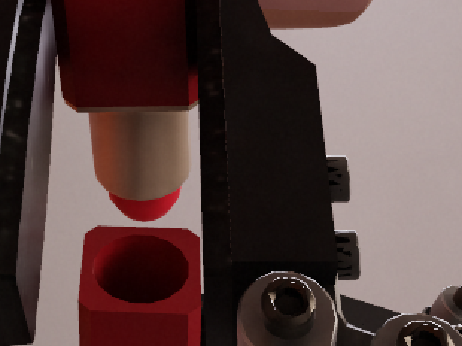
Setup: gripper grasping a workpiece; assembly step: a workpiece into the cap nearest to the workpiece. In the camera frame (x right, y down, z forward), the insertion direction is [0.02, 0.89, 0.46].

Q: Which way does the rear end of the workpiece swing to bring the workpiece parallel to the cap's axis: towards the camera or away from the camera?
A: away

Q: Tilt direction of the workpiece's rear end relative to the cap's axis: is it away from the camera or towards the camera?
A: towards

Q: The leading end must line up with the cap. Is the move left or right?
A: left

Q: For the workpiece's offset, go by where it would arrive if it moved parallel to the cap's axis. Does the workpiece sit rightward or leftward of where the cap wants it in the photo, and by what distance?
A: Rightward, 0.8 mm

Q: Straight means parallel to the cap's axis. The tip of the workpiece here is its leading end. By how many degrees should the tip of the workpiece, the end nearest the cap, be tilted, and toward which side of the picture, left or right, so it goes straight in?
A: 3° to the left

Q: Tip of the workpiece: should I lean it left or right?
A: Left.

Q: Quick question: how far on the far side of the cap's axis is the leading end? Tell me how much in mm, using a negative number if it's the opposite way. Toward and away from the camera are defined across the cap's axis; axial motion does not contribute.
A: -4.4

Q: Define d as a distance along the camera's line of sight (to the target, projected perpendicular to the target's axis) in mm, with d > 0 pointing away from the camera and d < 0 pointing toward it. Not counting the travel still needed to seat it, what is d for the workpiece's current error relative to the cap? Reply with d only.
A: -4.4
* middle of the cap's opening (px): [140, 267]
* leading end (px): [145, 207]
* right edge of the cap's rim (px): [189, 268]
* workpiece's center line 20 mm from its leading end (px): [138, 115]
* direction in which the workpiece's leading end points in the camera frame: [0.08, 0.84, 0.53]
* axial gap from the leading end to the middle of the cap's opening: 17.1 mm
